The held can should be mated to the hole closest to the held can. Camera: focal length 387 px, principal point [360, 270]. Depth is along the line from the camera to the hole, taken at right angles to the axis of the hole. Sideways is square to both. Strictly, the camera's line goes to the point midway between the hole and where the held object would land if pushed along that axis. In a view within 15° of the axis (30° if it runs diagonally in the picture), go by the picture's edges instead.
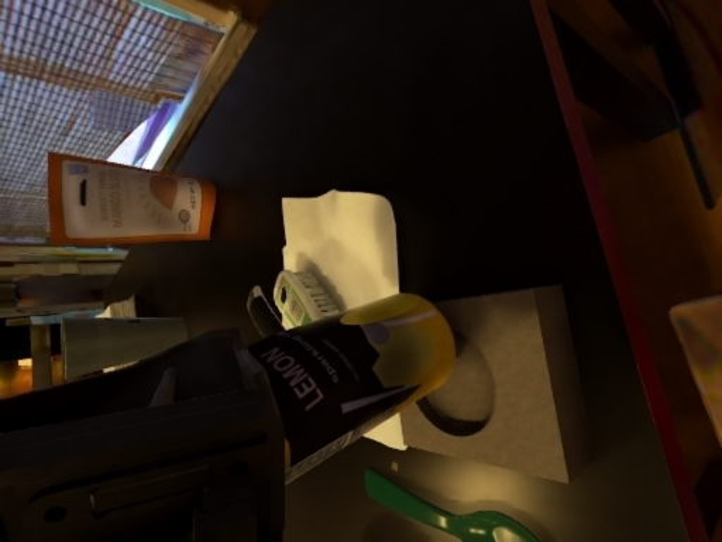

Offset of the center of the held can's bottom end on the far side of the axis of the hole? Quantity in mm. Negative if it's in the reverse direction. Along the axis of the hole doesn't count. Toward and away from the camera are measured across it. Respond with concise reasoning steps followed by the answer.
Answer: Leading end at [421, 336], hole at [447, 381]
Gap along the axis ≈ 4.5 mm
Pushed straight in, it lands at [426, 335]
Its miss has a component of 6.2 px further from the camera
Scale that way ≈ 1.34 px/mm
Offset = 6.2 / 1.34 = 4.6 mm
Answer: +4.6
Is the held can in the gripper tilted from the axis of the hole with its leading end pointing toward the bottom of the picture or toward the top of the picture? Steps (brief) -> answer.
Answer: Leading end at [421, 336]
50 mm back along its center line: [358, 366]
If it were straight, that would be at [354, 351]
The difference has a component of 16.0 px toward the bottom of the picture
At about 2.09 px/mm, that's 16.0 / 2.09 = 7.7 mm
Its tail end leans asin(7.7 / 50) = 9° that way, so its leading end points toward the top of the picture
Answer: up
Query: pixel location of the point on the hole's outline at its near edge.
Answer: [491, 371]
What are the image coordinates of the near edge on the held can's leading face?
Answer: [451, 326]
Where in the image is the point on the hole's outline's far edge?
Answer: [410, 388]
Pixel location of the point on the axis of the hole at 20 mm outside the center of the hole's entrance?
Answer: [423, 389]
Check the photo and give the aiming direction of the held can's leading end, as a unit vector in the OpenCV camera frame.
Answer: [0.72, -0.18, 0.67]
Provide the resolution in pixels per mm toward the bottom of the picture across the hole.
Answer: 1.9
